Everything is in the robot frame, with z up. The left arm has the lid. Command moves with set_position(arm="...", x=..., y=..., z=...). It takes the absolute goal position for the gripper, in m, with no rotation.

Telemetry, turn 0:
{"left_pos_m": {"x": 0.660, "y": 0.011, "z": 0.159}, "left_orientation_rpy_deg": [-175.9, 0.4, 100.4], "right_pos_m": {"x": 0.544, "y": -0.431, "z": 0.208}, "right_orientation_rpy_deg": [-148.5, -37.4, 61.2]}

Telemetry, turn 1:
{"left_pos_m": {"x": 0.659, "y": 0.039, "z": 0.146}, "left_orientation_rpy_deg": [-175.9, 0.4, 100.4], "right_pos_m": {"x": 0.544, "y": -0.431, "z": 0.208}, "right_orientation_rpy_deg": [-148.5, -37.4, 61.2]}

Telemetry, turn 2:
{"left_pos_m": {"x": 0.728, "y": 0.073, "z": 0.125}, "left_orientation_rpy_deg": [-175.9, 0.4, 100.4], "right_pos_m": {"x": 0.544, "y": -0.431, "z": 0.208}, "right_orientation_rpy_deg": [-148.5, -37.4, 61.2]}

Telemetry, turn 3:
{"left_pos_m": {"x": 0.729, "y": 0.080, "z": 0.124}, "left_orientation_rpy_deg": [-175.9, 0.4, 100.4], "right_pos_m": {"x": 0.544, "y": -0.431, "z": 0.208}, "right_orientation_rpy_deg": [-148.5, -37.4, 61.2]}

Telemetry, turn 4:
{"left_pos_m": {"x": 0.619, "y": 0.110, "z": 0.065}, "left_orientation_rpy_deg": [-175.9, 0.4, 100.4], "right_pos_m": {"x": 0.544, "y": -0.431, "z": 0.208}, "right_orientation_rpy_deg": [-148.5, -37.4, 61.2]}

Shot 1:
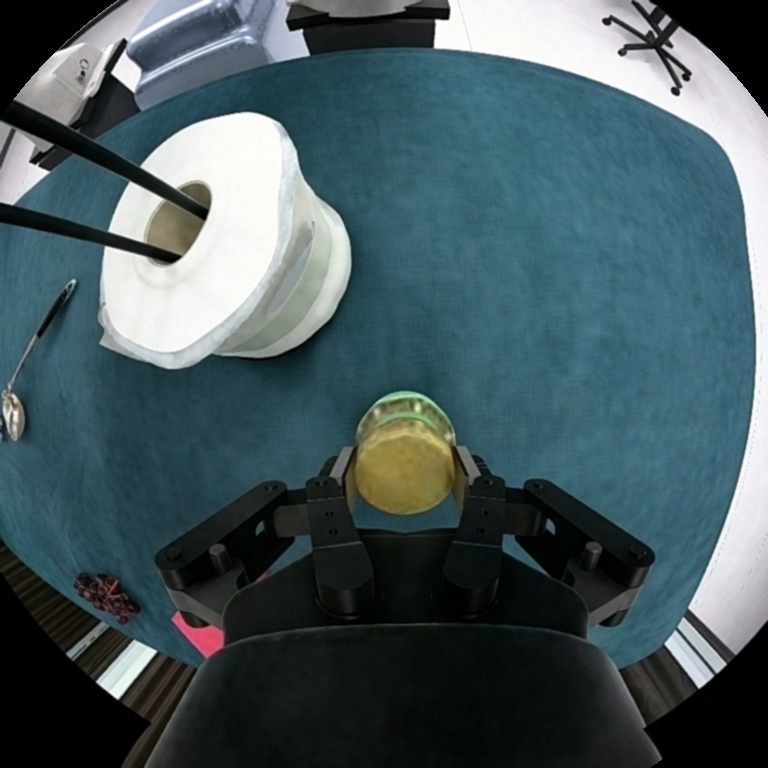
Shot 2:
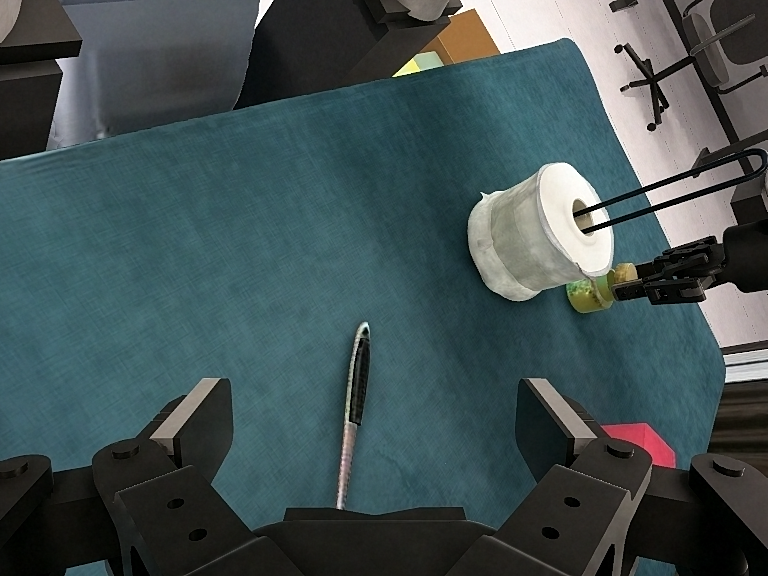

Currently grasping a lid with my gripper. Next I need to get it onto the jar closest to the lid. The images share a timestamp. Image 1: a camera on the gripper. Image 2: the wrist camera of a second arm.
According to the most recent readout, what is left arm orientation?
[-175.9, 0.4, 100.4]
